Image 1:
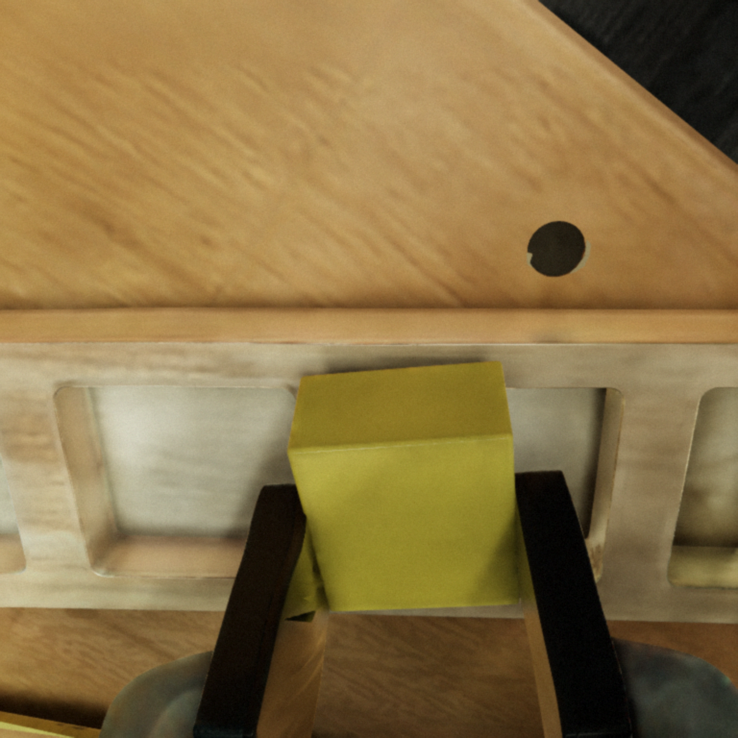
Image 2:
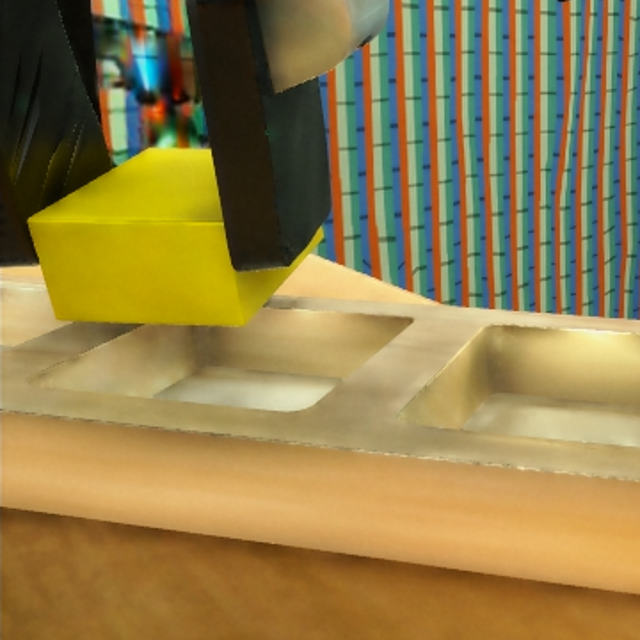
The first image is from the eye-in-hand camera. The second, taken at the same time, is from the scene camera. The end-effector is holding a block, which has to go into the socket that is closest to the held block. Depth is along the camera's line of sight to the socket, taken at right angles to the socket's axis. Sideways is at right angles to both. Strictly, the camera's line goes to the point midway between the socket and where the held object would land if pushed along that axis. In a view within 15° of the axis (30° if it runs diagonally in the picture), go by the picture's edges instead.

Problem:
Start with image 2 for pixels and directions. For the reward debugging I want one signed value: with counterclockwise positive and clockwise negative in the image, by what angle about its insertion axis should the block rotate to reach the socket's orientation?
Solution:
-5.7°
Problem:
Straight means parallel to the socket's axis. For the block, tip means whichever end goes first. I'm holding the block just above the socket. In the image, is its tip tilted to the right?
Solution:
Yes
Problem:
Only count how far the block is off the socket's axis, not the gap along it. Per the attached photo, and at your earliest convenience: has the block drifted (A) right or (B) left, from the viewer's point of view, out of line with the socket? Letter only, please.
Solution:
B
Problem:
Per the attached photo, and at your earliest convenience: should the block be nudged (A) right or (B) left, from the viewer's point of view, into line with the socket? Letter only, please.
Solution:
A
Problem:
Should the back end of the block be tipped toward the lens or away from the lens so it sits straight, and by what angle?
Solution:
Away from the lens, 9.0°
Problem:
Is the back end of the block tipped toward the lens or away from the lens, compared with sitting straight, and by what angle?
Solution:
Toward the lens, 9.0°
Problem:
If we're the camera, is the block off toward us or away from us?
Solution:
away from us
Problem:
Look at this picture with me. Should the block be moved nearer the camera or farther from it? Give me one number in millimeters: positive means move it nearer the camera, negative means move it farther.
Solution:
+16 mm
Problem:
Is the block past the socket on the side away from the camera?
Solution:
Yes
